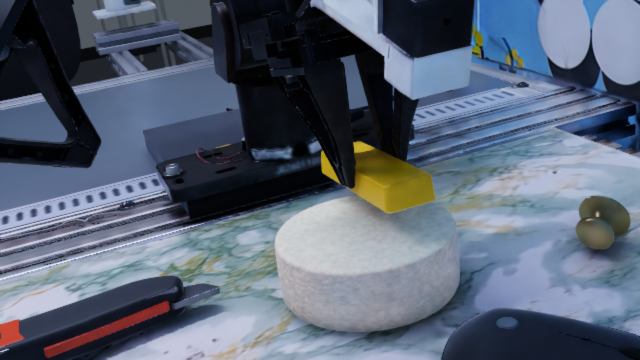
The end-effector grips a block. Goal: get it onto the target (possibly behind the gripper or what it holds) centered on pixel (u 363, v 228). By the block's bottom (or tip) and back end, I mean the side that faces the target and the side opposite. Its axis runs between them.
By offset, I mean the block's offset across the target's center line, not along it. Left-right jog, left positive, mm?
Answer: 8.6 mm
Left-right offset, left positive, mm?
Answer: -8.6 mm
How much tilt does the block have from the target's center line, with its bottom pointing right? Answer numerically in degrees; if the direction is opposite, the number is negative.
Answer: 0.9
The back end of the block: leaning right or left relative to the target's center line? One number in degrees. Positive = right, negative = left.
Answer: -0.9
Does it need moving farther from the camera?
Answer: No.
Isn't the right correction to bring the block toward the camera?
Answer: Yes
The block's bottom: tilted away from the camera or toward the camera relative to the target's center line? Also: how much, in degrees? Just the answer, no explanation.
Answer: 3.1° toward
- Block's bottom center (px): [374, 185]
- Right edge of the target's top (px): [454, 218]
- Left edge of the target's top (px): [274, 237]
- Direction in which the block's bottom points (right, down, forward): [0.14, 0.94, 0.31]
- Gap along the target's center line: 14.6 mm
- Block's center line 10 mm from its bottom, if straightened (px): [372, 169]
